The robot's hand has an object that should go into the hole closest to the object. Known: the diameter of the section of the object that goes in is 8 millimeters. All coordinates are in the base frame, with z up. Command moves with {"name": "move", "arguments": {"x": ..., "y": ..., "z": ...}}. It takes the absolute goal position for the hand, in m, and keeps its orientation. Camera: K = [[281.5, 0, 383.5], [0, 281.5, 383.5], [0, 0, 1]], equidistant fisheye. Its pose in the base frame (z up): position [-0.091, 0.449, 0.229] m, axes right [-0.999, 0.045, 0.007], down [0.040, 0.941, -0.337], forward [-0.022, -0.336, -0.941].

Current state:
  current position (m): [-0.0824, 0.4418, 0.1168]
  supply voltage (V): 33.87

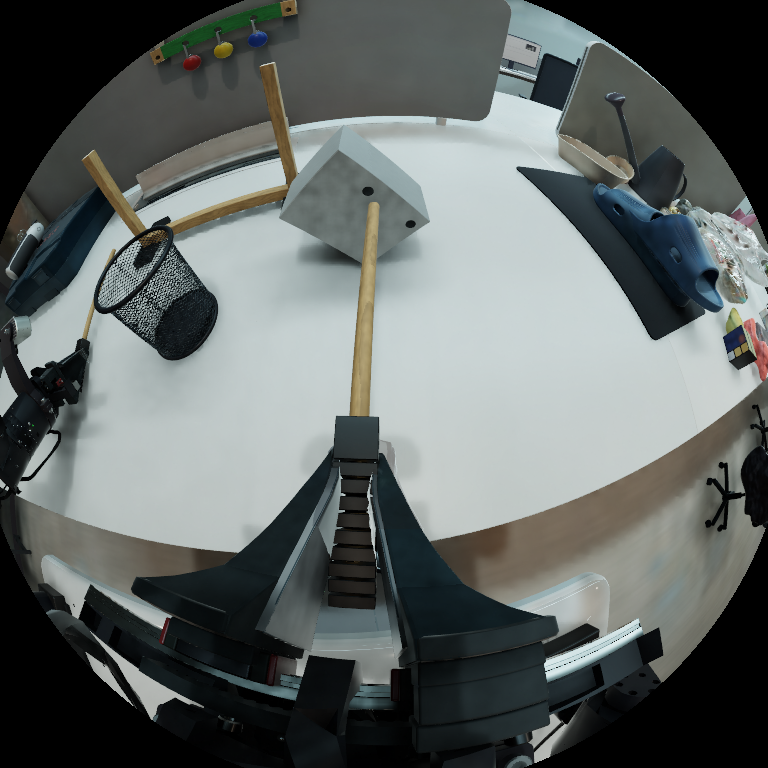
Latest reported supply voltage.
33.87 V

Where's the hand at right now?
[-0.0824, 0.4418, 0.1168]
